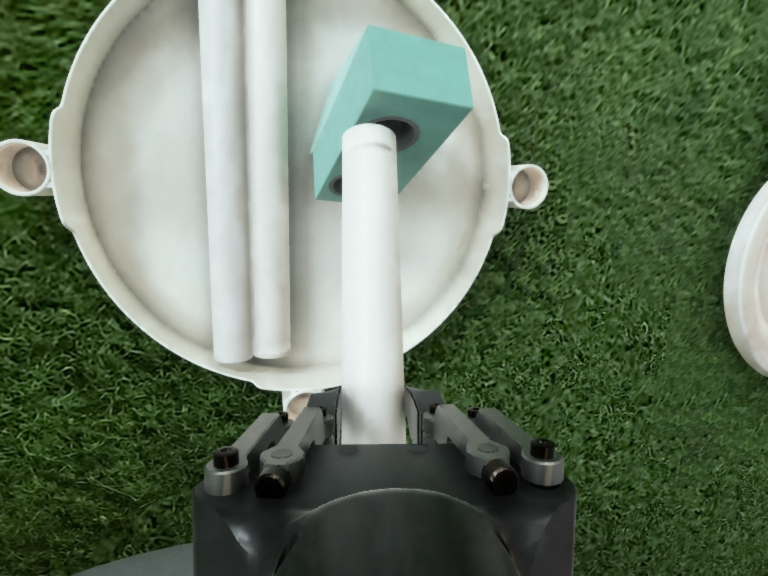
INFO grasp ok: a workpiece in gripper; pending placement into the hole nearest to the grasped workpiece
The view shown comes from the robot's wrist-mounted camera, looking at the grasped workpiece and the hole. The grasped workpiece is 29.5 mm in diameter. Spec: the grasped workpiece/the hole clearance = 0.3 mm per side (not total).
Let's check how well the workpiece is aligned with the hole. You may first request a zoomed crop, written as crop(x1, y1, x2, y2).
crop(260, 60, 510, 310)
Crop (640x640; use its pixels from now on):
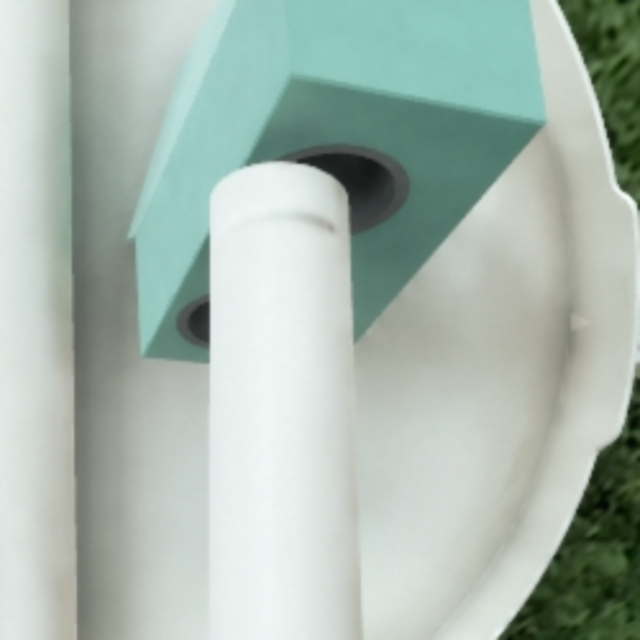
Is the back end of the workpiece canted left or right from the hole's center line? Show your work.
Leading end at (279, 202)
50 mm back along its center line: (282, 419)
If it were straight, that would be at (296, 418)
The difference has a component of 14.1 px left
At about 4.93 px/mm, that's 14.1 / 4.93 = 2.9 mm
Its back end leans asin(2.9 / 50) = 3° that way, so its leading end points right
Final answer: Left
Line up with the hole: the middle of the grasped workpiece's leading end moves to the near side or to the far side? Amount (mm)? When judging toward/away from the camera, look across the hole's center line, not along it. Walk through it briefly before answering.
Leading end at (279, 202), hole at (328, 194)
Gap along the axis ≈ 6.2 mm
Pushed straight in, it lands at (277, 177)
Its miss has a component of 22.2 px to the near side
Scale that way ≈ 2.66 px/mm
Offset = 22.2 / 2.66 = 8.3 mm
Final answer: Far side, 8.3 mm
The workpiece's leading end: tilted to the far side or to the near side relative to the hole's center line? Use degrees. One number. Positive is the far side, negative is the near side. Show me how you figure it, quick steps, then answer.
If it were straight, the workpiece would be seen about 57° from end-on
It's seen about 57° from end-on
Its back end leans 57 - 57 = 0°
Final answer: 0
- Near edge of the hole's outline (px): (326, 153)
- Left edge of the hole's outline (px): (260, 201)
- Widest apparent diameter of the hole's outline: 137 px
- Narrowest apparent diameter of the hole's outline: 78 px
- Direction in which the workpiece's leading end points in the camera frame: [-0.02, -0.96, 0.27]
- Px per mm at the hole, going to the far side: 2.6
